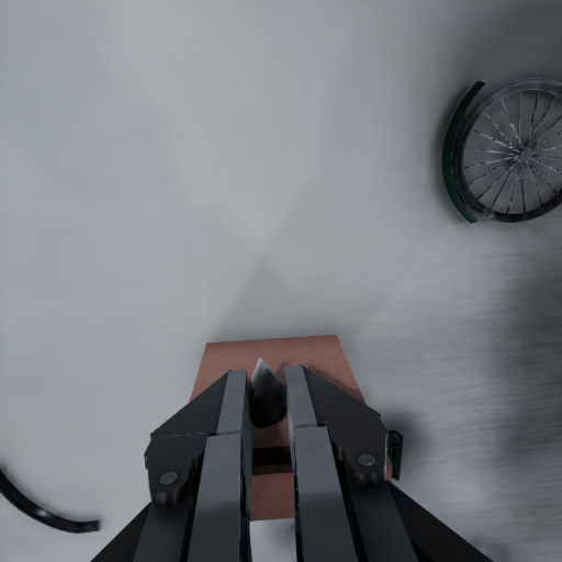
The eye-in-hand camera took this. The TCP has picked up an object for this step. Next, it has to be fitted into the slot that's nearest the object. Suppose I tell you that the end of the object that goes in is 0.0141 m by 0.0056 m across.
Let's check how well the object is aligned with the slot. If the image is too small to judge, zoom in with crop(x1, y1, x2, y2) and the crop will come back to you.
crop(180, 310, 380, 510)
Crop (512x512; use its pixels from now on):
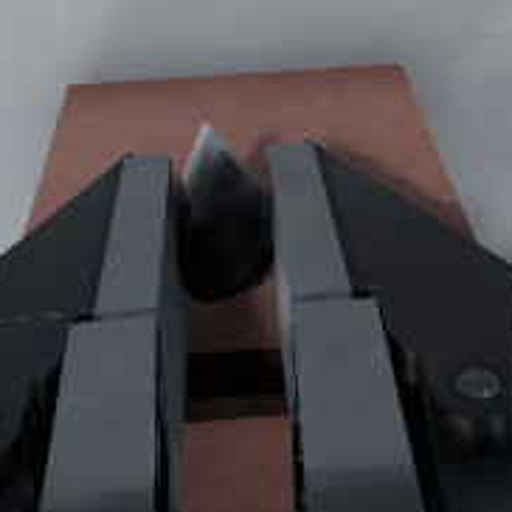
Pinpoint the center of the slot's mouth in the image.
[229, 373]
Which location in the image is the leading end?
[224, 284]
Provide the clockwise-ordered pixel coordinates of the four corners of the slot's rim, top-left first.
[165, 355], [291, 346], [296, 392], [162, 402]
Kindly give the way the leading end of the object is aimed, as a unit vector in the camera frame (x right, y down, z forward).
[0.02, 0.92, 0.39]
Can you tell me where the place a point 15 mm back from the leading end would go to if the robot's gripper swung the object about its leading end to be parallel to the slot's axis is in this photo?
[218, 189]
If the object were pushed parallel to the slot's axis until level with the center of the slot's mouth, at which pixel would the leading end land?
[227, 324]
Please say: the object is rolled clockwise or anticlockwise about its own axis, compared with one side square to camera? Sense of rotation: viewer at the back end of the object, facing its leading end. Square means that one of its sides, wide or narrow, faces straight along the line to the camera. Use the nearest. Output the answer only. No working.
Anticlockwise
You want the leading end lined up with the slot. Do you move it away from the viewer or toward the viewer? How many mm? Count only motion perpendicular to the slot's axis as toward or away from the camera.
Toward, 9 mm
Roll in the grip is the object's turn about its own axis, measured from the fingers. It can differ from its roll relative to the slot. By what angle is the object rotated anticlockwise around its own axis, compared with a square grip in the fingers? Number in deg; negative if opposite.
17
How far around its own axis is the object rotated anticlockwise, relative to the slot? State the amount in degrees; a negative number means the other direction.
18
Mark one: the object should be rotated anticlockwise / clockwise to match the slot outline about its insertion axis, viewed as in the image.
clockwise
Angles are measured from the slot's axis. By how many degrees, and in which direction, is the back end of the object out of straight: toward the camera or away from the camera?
5°, toward the camera
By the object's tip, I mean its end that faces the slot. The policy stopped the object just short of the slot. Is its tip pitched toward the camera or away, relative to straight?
Its tip is pitched away from the camera.
